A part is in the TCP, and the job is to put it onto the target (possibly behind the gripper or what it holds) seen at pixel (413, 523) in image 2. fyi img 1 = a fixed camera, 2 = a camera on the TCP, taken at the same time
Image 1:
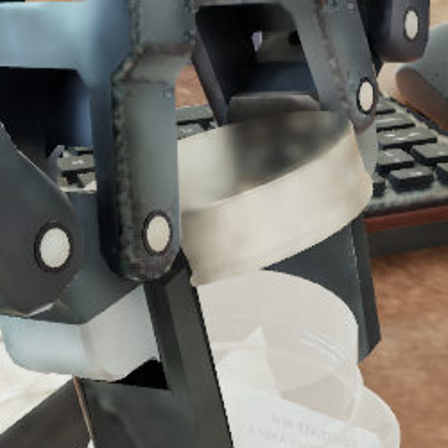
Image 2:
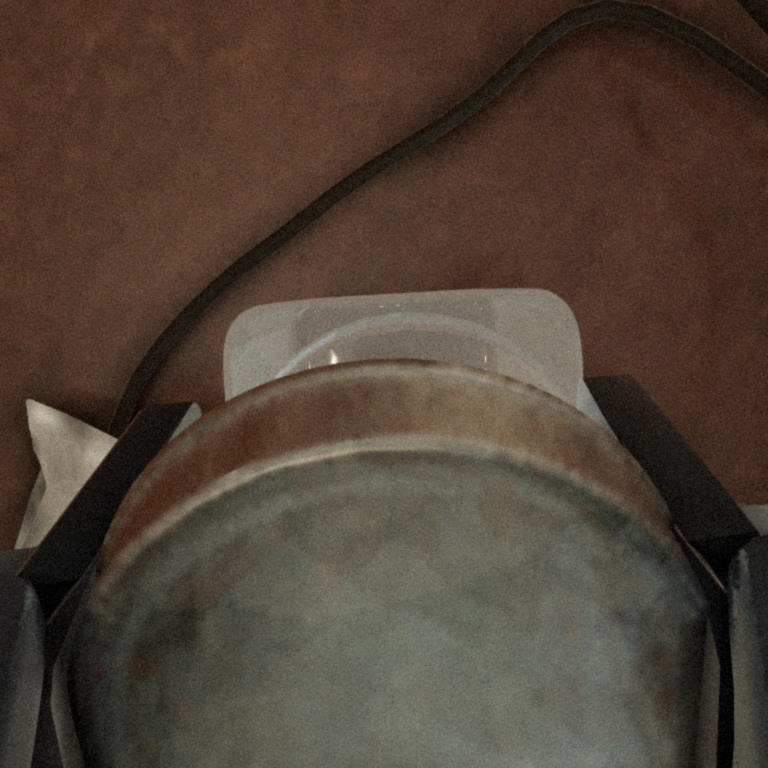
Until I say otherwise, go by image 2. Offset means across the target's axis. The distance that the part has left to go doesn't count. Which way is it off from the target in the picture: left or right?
Left
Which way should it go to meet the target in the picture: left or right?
Right
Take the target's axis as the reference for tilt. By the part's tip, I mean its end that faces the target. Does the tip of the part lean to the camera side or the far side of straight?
It leans to the camera side, by 20°.
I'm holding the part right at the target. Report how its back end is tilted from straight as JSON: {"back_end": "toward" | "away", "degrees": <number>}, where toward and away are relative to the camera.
{"back_end": "away", "degrees": 20}
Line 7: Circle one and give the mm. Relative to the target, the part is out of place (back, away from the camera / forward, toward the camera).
Back, away from the camera, 4.0 mm
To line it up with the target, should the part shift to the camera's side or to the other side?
the camera's side
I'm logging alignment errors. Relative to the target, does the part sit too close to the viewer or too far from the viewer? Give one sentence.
It sits too far from the viewer.
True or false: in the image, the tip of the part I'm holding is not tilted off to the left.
False
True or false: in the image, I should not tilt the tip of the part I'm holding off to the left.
True
